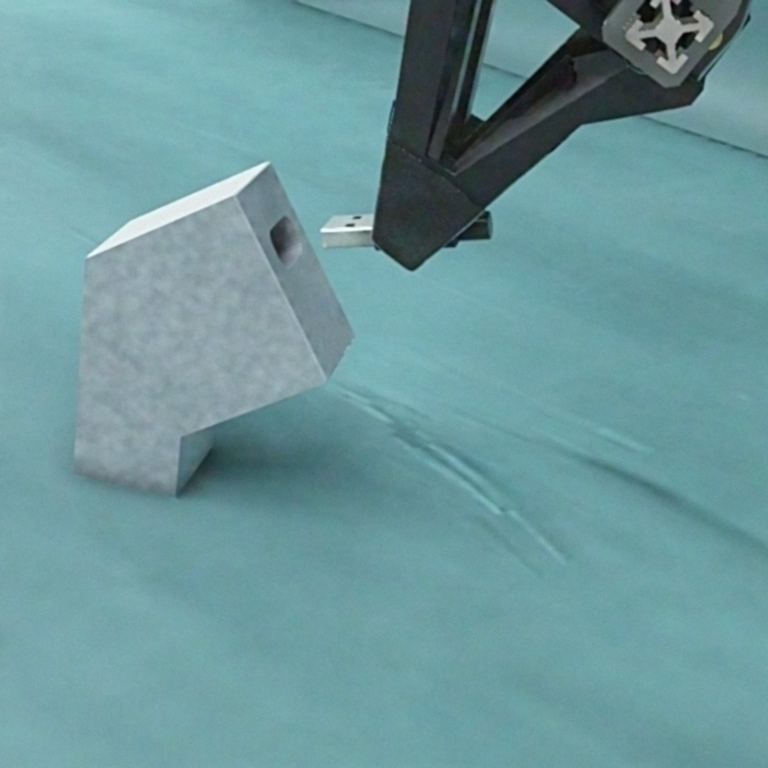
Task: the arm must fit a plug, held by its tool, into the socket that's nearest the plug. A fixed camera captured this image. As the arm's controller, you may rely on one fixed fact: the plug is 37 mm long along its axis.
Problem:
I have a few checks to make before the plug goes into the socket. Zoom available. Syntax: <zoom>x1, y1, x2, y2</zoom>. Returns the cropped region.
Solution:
<zoom>160, 20, 570, 430</zoom>
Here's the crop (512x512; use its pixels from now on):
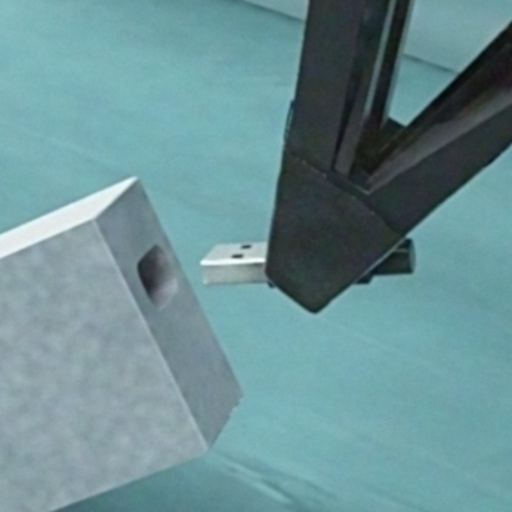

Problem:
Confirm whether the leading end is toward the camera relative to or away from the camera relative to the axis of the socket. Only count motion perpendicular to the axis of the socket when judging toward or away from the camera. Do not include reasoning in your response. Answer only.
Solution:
toward

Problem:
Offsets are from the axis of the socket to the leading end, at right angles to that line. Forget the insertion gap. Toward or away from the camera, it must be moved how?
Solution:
Away from the camera

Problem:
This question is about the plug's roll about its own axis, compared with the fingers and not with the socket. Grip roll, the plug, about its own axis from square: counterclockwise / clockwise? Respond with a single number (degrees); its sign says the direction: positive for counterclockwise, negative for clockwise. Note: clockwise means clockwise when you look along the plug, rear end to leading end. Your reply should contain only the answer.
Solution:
-1.5

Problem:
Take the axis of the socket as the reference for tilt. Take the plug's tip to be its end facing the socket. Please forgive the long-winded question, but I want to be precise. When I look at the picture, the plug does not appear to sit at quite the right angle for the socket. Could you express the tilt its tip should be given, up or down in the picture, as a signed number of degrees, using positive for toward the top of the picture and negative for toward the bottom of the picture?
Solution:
-18.9°

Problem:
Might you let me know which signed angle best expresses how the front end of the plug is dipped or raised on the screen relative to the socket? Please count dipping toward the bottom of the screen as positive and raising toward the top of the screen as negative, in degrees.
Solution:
-18.9°

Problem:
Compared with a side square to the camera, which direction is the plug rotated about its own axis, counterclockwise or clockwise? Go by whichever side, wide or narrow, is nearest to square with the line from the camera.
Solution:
counterclockwise

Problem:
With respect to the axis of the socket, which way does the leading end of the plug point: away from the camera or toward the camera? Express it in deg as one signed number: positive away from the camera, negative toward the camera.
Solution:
-3.1

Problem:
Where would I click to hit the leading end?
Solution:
(210, 264)

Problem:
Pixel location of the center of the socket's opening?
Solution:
(158, 277)

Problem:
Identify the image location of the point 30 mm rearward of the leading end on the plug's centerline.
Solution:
(373, 257)

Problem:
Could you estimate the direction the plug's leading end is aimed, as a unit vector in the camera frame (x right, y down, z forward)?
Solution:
[-0.97, 0.02, 0.24]

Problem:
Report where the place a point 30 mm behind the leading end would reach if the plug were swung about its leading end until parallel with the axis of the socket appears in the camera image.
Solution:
(359, 203)

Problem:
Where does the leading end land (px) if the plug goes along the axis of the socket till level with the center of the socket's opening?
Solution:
(145, 291)
